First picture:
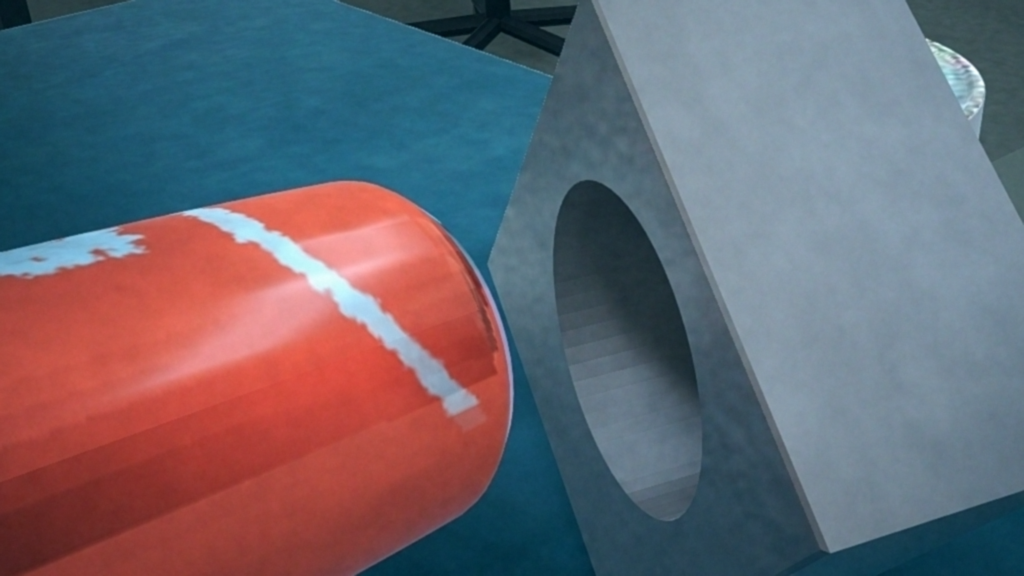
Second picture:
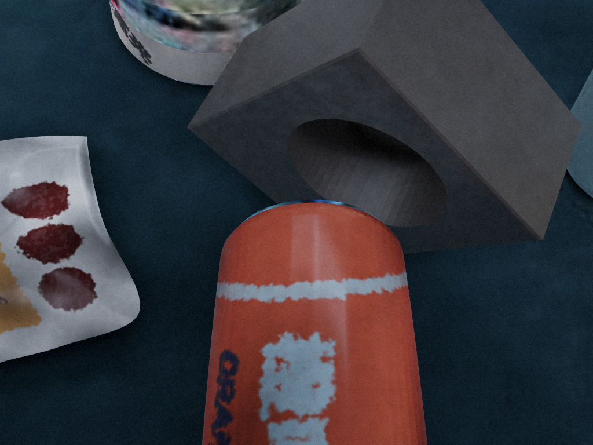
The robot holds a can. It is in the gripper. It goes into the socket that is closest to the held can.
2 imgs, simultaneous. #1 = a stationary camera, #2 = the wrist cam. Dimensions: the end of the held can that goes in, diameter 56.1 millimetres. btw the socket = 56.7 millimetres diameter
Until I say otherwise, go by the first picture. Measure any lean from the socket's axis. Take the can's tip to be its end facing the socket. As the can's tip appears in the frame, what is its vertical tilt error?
Tip tilted up
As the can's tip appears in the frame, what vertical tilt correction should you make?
Tip tilted down
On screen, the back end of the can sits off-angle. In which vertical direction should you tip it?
Up
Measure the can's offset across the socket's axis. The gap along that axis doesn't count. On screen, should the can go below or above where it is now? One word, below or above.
below
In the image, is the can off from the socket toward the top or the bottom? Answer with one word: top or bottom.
top
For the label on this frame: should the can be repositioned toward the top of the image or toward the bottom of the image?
Bottom
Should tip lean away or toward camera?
toward
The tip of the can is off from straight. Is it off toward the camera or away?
away
